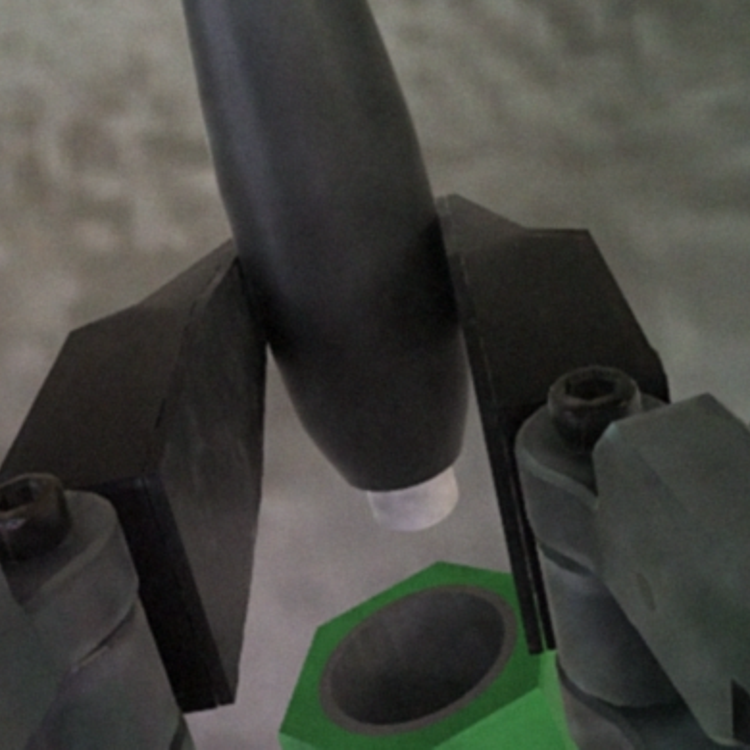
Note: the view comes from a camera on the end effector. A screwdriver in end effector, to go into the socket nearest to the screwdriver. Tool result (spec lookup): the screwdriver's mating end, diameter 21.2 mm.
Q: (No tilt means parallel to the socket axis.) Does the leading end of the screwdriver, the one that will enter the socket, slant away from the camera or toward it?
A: away
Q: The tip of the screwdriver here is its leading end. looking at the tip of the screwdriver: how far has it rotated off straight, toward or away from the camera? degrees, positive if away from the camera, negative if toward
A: +7°
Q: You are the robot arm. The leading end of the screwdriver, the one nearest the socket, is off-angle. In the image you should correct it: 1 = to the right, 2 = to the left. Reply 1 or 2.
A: 1
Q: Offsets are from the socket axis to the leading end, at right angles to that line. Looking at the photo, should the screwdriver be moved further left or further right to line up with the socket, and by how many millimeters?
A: Further left, 7.0 mm
